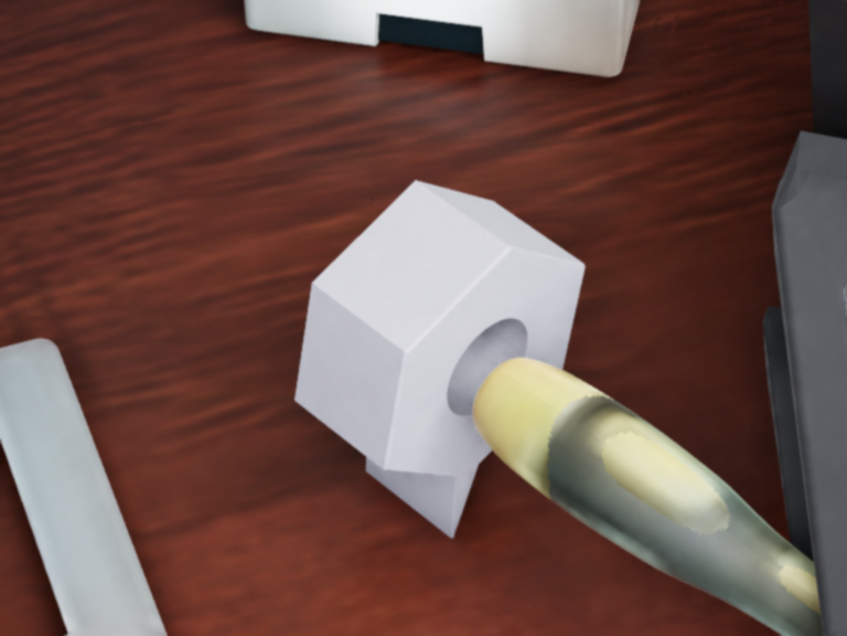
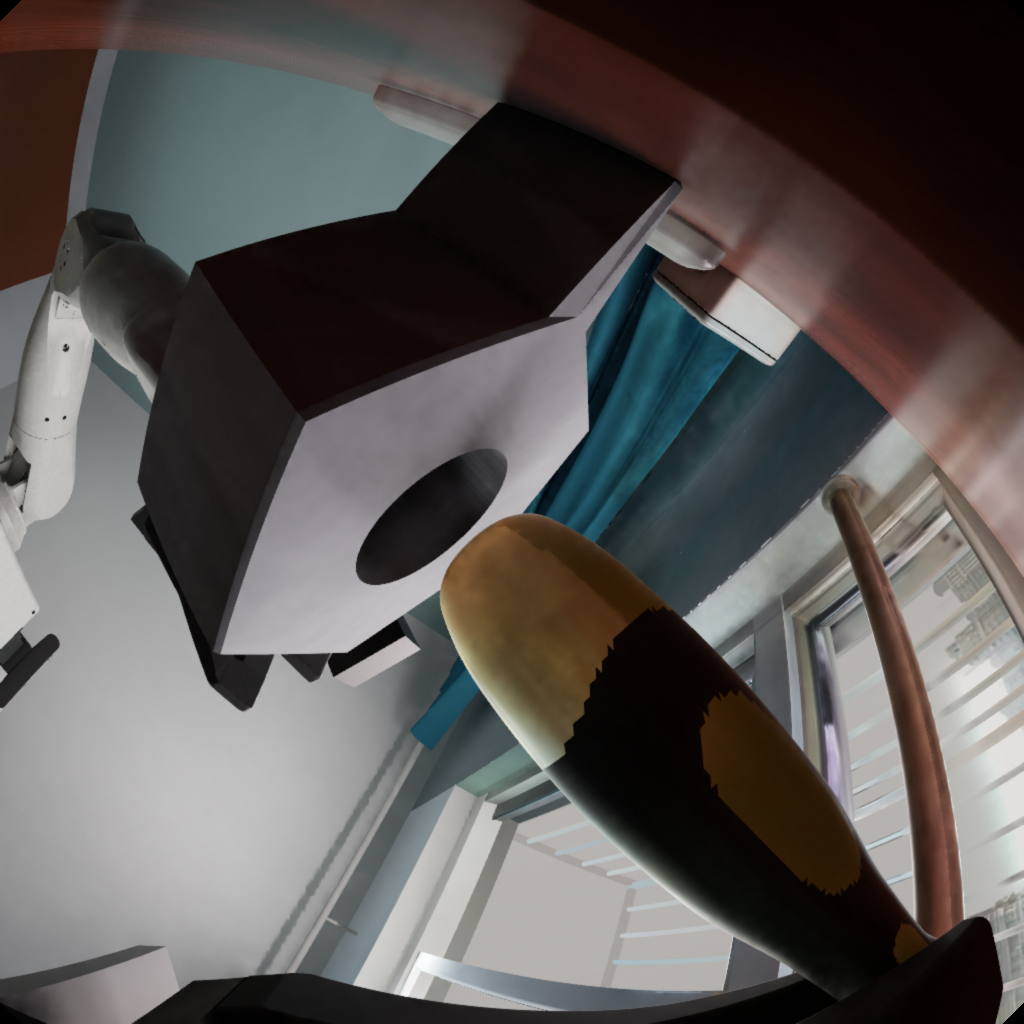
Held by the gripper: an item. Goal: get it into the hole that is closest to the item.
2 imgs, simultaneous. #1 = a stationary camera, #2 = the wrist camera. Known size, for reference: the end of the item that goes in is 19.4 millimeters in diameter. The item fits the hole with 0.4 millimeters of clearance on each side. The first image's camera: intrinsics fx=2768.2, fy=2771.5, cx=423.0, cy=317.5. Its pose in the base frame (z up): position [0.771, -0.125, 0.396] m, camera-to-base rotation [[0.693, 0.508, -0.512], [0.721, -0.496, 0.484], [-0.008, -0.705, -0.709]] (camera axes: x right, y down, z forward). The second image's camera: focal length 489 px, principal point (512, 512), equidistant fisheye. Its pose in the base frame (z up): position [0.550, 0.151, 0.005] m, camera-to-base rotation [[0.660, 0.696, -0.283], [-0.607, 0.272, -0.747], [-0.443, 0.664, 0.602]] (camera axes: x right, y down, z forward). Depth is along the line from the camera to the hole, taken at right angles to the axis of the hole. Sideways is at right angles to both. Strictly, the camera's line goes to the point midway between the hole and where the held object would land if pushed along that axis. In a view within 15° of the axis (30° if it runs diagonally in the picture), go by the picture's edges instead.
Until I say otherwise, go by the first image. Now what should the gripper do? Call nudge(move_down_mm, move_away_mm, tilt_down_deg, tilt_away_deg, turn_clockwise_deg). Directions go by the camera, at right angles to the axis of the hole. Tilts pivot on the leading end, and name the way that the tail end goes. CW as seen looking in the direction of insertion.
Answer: nudge(-2.4, 3.4, 1, -6, 0)
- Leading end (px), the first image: (489, 385)
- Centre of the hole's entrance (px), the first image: (487, 367)
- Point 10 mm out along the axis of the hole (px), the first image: (527, 396)
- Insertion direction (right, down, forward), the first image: [-0.69, -0.51, 0.51]
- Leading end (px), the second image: (480, 548)
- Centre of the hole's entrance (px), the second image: (435, 521)
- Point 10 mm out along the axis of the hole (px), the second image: (497, 591)
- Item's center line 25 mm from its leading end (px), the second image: (638, 720)
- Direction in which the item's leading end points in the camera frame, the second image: [-0.64, -0.67, 0.38]
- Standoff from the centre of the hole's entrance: 4 mm
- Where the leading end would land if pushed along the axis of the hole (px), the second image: (455, 520)
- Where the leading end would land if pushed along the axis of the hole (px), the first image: (472, 372)
